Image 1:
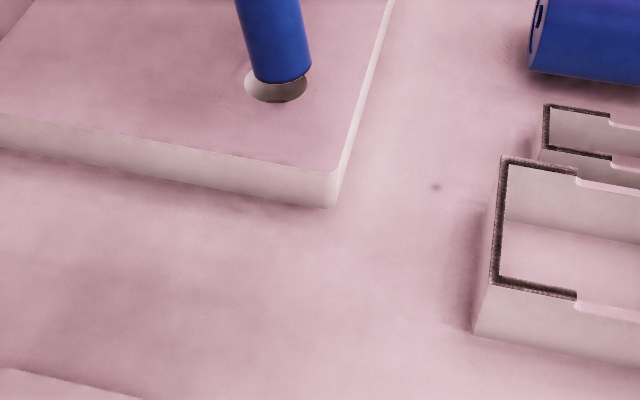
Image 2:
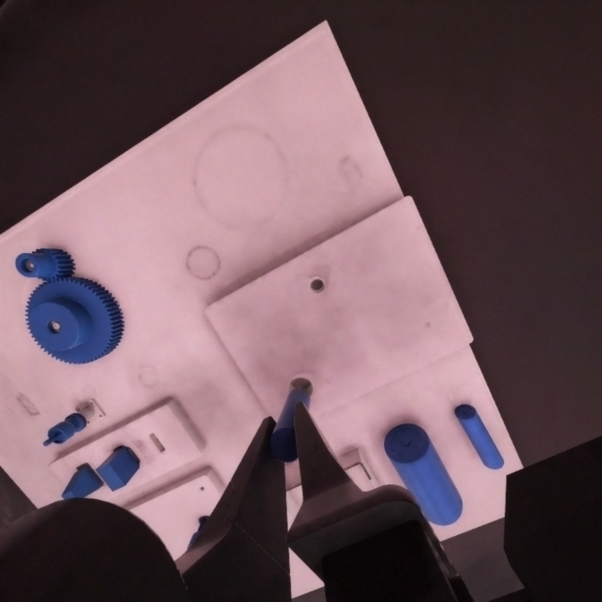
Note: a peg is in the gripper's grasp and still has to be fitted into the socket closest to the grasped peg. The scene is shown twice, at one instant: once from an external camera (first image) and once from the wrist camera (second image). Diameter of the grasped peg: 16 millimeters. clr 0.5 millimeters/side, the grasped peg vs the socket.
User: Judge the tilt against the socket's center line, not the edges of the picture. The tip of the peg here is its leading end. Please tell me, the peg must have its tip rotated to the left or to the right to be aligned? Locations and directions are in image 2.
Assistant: To the left.

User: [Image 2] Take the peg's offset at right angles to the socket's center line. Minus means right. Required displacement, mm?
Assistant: -0.8 mm

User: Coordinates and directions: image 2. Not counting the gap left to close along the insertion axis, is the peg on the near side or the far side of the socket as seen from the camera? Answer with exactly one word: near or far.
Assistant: far

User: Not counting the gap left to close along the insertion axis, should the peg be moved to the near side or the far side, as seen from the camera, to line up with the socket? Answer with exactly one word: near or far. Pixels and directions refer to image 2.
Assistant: near

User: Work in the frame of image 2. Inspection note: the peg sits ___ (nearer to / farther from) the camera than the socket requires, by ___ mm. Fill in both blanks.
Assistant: Farther from, 3.7 mm

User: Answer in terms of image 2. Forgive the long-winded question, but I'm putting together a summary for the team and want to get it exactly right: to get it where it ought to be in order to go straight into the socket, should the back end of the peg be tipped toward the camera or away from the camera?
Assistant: Away
